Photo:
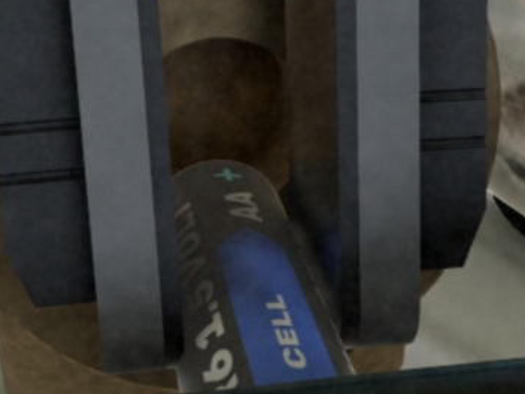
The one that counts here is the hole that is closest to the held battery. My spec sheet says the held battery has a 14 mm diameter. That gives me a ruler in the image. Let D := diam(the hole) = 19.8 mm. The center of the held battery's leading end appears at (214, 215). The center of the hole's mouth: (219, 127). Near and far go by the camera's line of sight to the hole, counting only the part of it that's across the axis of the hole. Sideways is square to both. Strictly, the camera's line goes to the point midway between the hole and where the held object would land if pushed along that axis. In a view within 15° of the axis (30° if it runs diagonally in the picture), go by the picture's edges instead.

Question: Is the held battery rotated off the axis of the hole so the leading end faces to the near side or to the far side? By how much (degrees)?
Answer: 7° to the near side

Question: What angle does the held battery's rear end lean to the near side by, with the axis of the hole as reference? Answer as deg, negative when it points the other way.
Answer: -7

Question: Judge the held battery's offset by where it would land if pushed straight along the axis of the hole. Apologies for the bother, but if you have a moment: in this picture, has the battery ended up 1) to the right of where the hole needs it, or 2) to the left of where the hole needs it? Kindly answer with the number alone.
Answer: 2

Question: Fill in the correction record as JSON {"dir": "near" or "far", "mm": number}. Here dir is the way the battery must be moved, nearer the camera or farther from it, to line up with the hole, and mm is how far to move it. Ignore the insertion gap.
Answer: {"dir": "near", "mm": 7}

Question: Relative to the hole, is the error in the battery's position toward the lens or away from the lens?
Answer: Away from the lens

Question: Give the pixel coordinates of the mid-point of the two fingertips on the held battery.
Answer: (241, 248)

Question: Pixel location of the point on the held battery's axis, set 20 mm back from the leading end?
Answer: (243, 309)

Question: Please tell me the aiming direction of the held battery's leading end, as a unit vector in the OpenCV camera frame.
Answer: [-0.14, -0.37, 0.92]

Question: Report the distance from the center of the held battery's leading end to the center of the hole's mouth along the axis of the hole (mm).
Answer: 6

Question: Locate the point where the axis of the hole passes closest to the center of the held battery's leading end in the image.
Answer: (225, 140)

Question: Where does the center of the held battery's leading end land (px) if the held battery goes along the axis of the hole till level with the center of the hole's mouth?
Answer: (209, 199)

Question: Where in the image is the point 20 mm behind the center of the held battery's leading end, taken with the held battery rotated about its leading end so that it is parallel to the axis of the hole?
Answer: (240, 285)
